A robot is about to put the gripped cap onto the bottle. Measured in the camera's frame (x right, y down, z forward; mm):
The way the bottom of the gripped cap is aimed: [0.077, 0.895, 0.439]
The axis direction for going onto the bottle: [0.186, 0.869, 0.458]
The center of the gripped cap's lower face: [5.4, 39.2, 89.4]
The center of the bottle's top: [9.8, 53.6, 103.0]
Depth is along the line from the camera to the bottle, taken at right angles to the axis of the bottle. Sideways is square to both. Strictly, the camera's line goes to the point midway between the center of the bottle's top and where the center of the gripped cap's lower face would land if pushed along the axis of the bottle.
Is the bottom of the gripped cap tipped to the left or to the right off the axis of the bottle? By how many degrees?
6.5 degrees left
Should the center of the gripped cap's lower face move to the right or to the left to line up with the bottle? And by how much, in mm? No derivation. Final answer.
1 mm right
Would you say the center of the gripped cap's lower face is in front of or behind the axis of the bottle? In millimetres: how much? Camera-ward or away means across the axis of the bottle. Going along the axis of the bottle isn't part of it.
5 mm in front
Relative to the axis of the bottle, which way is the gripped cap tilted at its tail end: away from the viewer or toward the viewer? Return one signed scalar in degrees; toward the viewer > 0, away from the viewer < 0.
-0.8
